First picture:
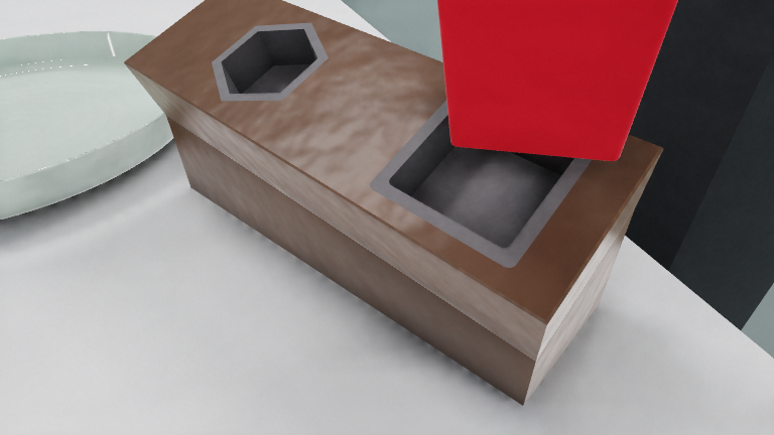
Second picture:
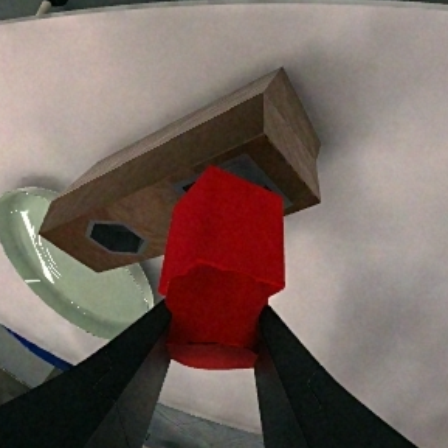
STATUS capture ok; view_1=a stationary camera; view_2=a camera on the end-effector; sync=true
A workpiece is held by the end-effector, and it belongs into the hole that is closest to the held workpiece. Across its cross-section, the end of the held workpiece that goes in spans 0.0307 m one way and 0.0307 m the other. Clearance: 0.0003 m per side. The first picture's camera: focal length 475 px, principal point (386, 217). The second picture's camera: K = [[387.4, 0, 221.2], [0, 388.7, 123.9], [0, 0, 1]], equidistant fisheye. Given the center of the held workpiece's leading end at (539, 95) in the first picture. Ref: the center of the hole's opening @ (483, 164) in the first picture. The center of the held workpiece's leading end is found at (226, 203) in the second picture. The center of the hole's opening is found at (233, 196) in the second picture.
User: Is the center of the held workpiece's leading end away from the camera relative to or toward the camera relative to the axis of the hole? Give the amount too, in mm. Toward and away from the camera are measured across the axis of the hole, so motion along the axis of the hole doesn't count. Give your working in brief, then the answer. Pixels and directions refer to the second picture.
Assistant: The second picture: leading end at (226, 203), hole at (233, 196)
The first picture: leading end at (539, 95), hole at (483, 164)
Let g be the gap along the axis, d the offset away from the second picture's camera, and s the offset to the right in the second picture
s ≈ -2.4 mm
In the second picture it looks 2.8 mm out along the axis: 0.78 g + 0.62 d + 0.01 s = 2.8
In the first picture it looks 11.4 mm across the axis (right is positive): -0.95 d + 0.32 s = 11.4
Solving: g = 13.8 mm, d = -12.8 mm
Answer: toward, 12.8 mm

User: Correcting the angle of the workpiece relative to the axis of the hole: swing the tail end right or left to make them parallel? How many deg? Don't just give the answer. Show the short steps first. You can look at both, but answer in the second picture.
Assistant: Leading end at (226, 203)
50 mm back along its center line: (215, 331)
If it were straight, that would be at (215, 331)
The difference has a component of 0.3 px right
At about 3.33 px/mm, that's 0.3 / 3.33 = 0.1 mm
Its tail end leans asin(0.1 / 50) = 0° that way
Answer: 0°

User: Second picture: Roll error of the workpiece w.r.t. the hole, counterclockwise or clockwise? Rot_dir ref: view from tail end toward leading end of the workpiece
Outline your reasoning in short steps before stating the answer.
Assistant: Across its leading end, its midline runs from (190, 187) to (260, 217)
Matched to the hole, that would run from (201, 180) to (248, 223)
So it's rolled about 24° counterclockwise
Answer: counterclockwise

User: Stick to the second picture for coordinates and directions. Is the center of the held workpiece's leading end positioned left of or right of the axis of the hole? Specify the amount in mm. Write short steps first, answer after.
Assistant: Leading end at (226, 203), hole at (233, 196)
Gap along the axis ≈ 13.8 mm
Pushed straight in, it lands at (228, 175)
Its miss has a component of 5.9 px left
Scale that way ≈ 2.44 px/mm
Offset = 5.9 / 2.44 = 2.4 mm
Answer: left, 2.4 mm

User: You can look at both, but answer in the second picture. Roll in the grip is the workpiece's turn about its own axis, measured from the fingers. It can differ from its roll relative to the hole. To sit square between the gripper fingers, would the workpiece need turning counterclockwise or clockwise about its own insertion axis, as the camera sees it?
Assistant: Counterclockwise

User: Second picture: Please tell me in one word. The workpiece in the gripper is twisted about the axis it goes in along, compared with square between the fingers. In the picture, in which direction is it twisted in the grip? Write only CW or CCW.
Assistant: CW
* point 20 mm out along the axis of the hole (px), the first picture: (482, 99)
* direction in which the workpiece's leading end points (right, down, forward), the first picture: [0.18, 0.52, 0.83]
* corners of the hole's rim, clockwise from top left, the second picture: (181, 187), (243, 160), (283, 203), (224, 225)
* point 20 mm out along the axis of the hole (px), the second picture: (230, 236)
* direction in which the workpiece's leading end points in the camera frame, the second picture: [0.07, -0.65, 0.76]
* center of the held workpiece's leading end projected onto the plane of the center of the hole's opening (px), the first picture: (533, 140)
